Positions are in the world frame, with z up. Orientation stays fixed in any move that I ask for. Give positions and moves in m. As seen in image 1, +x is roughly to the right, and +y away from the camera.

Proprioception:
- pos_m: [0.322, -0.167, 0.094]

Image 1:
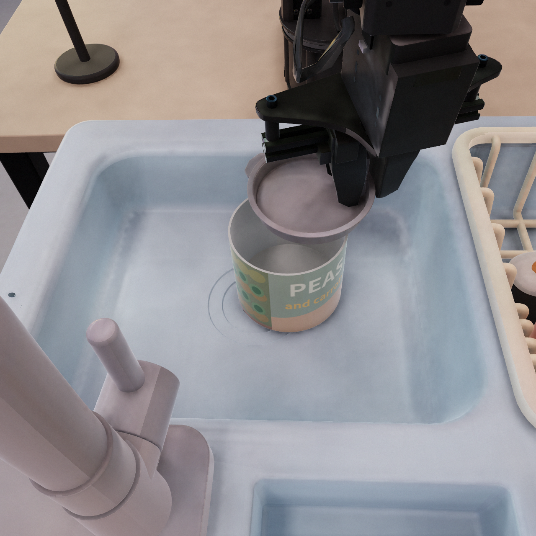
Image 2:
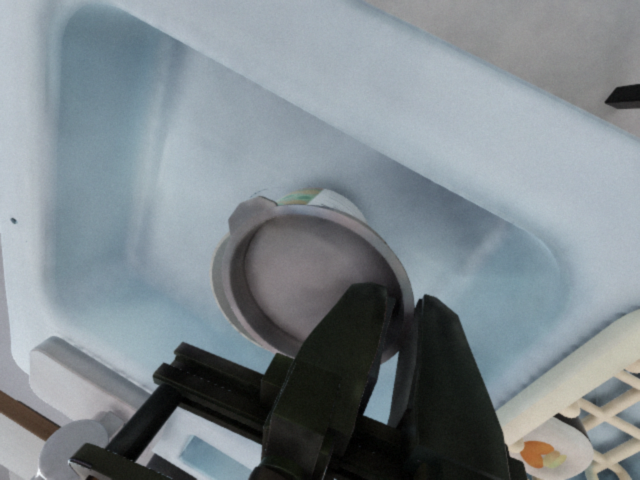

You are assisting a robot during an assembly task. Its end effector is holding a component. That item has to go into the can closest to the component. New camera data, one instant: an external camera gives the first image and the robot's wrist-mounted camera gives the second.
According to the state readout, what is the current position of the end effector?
[0.322, -0.167, 0.094]
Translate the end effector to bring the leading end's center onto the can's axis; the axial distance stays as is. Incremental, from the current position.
[-0.010, -0.018, 0.000]
